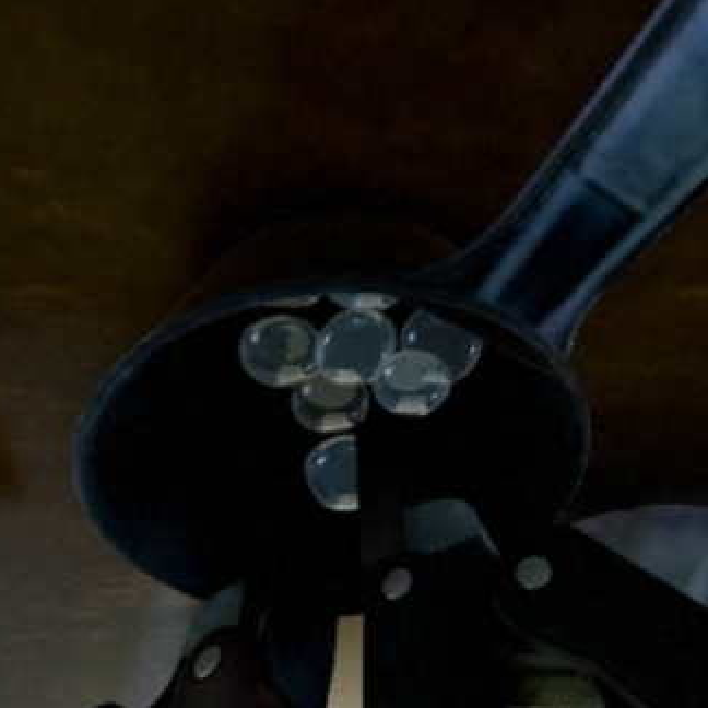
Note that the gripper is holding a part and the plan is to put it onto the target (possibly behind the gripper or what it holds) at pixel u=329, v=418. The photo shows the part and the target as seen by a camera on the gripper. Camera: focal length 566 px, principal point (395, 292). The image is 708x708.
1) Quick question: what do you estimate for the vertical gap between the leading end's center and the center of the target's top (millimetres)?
10.6 mm

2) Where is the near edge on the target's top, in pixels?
(329, 401)

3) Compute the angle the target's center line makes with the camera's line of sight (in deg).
48°

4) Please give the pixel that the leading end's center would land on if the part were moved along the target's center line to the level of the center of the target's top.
(348, 425)

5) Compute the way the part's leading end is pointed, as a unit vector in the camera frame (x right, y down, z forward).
[-0.08, -0.43, 0.90]

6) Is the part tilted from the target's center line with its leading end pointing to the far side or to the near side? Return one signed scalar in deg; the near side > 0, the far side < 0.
-10

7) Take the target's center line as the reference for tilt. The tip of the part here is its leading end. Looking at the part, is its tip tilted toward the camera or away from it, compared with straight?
away

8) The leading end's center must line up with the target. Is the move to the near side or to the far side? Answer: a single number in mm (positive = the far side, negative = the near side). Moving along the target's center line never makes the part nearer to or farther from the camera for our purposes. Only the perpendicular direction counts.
-2.3

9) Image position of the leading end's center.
(348, 461)

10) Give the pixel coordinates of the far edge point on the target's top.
(329, 435)

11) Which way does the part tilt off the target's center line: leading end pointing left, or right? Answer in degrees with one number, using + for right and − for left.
0

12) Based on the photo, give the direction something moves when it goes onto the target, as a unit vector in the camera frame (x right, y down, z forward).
[-0.07, -0.58, 0.81]

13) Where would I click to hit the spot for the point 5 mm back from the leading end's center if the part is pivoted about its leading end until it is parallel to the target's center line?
(348, 480)

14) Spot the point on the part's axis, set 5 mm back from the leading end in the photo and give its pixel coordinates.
(348, 478)

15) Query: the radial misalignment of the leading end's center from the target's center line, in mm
4.9 mm
